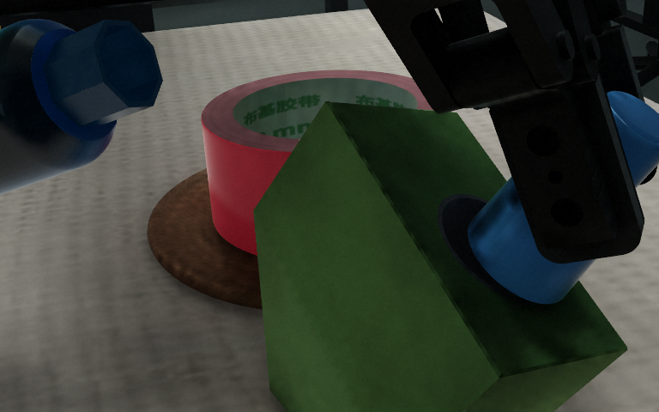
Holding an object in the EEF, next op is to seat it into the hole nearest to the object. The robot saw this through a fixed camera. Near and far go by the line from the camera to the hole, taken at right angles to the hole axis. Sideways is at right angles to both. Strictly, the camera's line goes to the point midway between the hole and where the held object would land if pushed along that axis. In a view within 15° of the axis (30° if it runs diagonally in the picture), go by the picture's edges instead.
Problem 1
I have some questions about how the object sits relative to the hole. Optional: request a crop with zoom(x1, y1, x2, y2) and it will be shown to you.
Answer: zoom(259, 12, 659, 412)
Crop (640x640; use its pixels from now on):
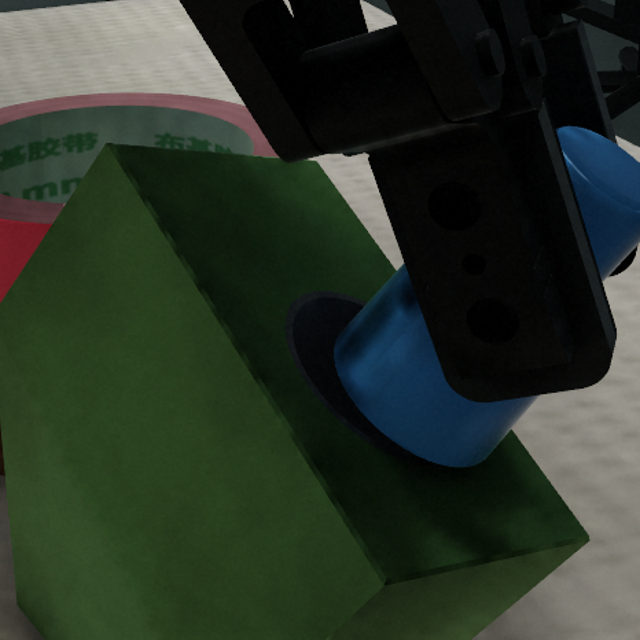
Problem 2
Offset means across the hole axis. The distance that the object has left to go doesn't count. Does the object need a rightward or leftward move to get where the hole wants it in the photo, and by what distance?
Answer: Leftward, 5.7 mm
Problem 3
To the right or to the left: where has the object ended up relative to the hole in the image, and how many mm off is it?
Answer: To the right, 5.7 mm
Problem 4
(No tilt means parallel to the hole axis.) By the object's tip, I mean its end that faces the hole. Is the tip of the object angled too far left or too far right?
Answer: Too far right
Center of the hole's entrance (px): [379, 374]
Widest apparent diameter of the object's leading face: 192 px
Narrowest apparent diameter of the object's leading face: 97 px
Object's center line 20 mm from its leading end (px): [491, 304]
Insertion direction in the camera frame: [-0.48, 0.66, 0.58]
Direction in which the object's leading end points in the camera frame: [-0.45, 0.68, 0.58]
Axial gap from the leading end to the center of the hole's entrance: 1.2 mm
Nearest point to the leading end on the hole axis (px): [384, 369]
